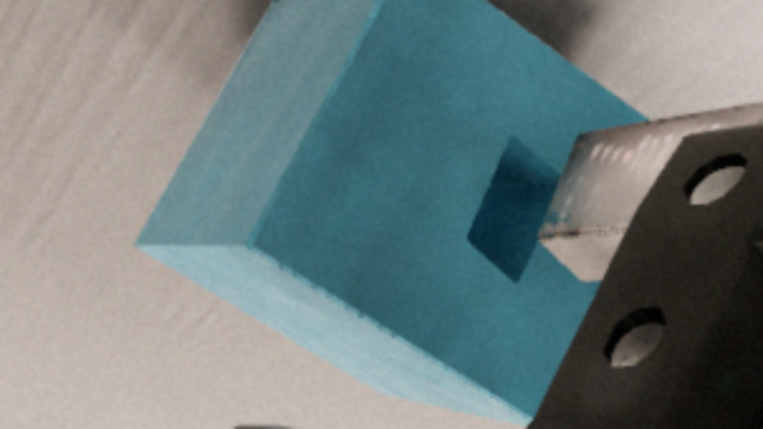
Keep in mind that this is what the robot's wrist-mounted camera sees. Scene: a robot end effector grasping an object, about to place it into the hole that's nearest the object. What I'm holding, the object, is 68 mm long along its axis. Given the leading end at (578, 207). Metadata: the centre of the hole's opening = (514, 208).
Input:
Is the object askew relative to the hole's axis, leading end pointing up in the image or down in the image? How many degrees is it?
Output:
down, 1 degree
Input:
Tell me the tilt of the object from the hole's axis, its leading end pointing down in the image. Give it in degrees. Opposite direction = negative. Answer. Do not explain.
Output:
1
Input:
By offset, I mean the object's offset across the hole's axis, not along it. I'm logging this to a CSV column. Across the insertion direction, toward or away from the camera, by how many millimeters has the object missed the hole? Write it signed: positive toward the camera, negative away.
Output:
5.1
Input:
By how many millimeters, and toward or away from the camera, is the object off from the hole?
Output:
5.1 mm toward the camera.
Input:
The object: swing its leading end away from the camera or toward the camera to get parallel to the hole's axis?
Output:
away
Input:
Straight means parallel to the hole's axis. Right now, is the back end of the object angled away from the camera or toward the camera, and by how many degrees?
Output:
Away from the camera, 4 degrees
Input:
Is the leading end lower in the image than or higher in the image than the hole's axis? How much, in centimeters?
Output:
lower, 0.01 cm
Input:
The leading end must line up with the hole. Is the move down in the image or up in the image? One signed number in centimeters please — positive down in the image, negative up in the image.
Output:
-0.01
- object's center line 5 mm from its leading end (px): (608, 204)
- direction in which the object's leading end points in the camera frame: [-0.50, 0.14, 0.86]
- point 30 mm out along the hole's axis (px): (664, 202)
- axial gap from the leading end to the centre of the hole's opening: 2.16 cm
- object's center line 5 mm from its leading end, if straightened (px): (605, 206)
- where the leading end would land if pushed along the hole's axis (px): (479, 211)
